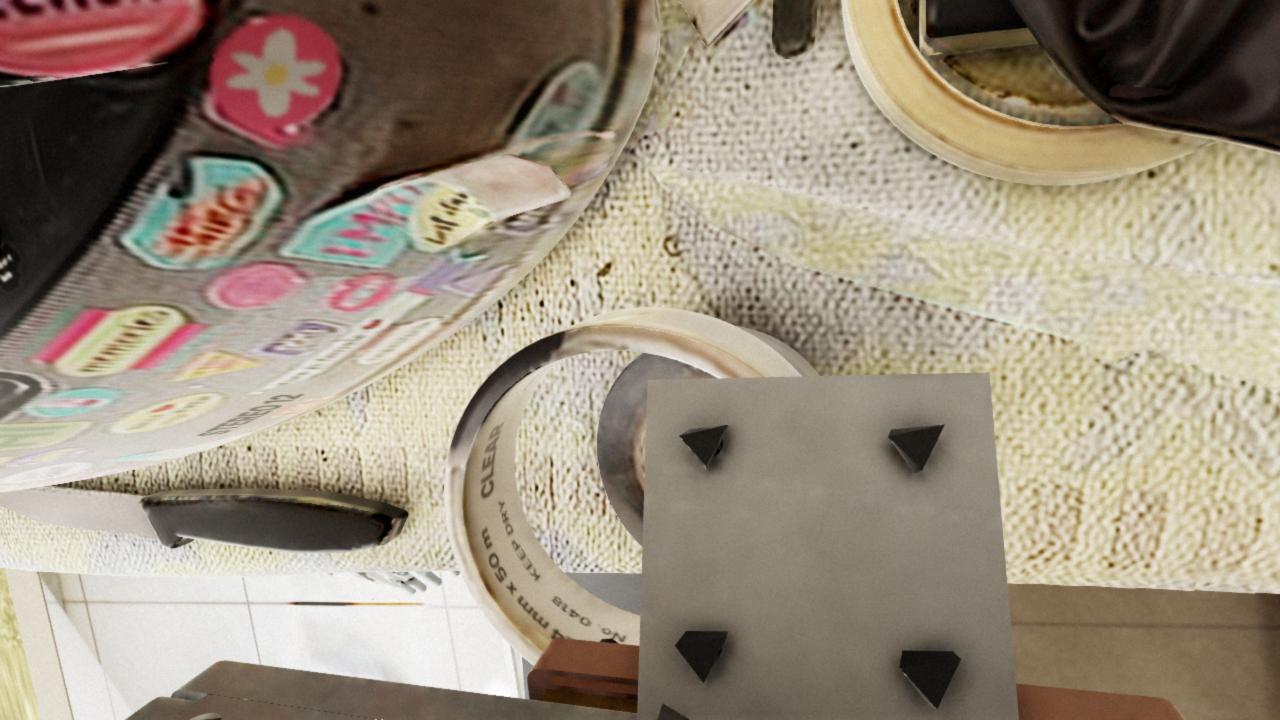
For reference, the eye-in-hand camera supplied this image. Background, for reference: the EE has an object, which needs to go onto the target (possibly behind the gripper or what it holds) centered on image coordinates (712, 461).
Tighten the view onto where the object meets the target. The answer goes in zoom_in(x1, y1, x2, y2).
zoom_in(410, 180, 910, 680)
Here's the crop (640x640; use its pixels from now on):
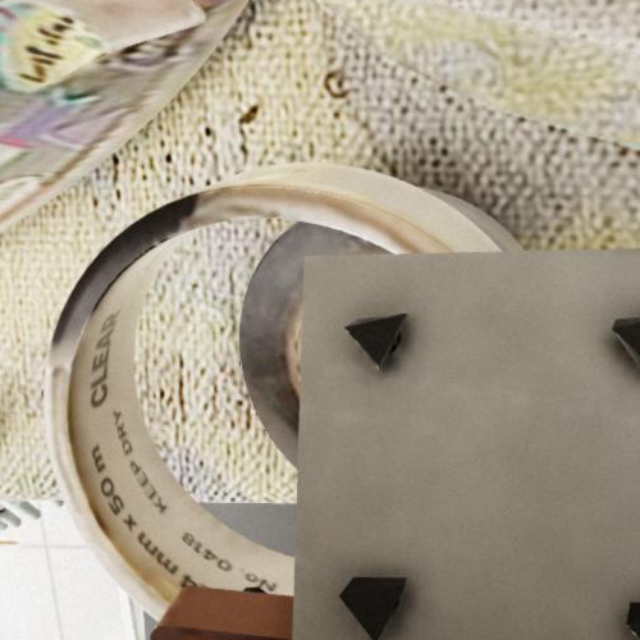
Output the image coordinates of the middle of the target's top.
(386, 360)
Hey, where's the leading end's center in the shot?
(315, 381)
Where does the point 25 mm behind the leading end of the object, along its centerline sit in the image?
(281, 431)
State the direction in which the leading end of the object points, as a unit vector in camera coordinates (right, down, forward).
[0.27, -0.18, 0.95]
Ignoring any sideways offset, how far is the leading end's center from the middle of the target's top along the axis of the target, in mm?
12.0 mm
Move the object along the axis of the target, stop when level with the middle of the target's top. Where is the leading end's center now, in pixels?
(329, 364)
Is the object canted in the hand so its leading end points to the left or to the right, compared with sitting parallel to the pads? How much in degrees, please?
left, 0.3°
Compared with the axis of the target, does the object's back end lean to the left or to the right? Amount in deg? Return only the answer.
right, 1.0°
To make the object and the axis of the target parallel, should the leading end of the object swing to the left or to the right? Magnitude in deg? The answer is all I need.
right, 1.0°
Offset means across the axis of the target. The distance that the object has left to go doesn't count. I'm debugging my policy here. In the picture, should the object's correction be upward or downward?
Upward
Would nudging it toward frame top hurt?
No
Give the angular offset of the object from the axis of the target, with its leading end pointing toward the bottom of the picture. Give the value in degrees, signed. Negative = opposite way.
-3.0
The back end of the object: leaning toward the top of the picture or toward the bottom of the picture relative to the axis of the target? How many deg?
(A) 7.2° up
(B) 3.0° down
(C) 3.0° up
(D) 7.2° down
B
